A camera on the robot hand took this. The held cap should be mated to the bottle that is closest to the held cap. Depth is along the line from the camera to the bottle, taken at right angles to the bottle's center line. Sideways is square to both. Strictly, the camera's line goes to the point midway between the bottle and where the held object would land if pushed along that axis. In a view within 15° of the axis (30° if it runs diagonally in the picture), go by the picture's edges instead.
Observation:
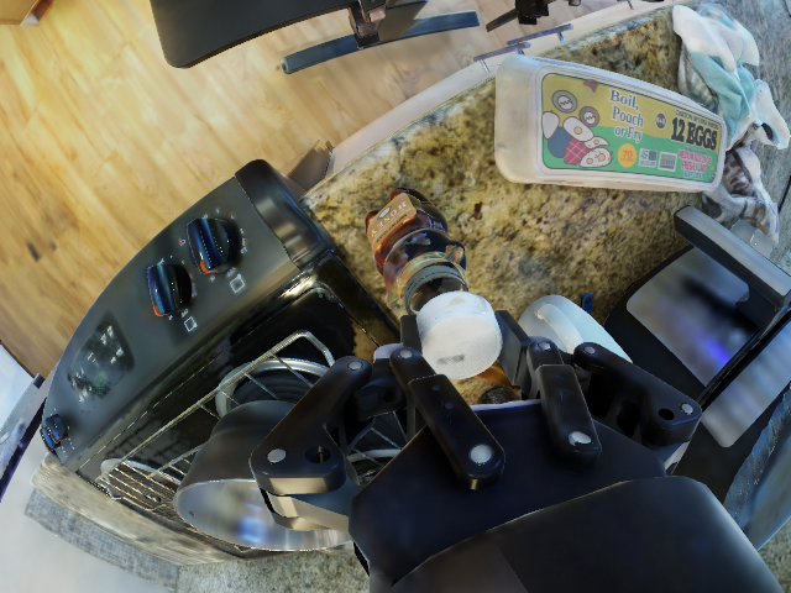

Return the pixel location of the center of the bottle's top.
(439, 304)
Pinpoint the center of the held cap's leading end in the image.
(454, 325)
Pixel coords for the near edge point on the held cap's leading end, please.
(440, 294)
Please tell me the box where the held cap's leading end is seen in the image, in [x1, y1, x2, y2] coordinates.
[414, 290, 494, 355]
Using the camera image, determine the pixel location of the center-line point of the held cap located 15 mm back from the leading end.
(460, 344)
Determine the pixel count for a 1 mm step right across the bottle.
1.9
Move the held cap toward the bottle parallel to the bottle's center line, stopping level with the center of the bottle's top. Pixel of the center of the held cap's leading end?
(448, 313)
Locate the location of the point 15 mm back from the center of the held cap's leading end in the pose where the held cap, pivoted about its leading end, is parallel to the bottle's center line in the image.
(463, 344)
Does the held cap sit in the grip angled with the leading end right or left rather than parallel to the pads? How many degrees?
0°
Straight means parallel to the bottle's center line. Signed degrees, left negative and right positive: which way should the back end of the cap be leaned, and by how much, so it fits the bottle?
+7°
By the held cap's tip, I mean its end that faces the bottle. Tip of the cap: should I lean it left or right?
Left.
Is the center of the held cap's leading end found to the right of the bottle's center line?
yes
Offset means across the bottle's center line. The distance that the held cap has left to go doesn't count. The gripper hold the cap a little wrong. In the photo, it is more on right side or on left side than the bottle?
Right side
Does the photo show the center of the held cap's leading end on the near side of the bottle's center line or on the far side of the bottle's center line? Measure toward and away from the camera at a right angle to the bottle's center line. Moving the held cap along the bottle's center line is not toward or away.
far side
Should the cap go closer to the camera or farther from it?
Closer
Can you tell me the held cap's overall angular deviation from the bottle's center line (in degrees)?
7°
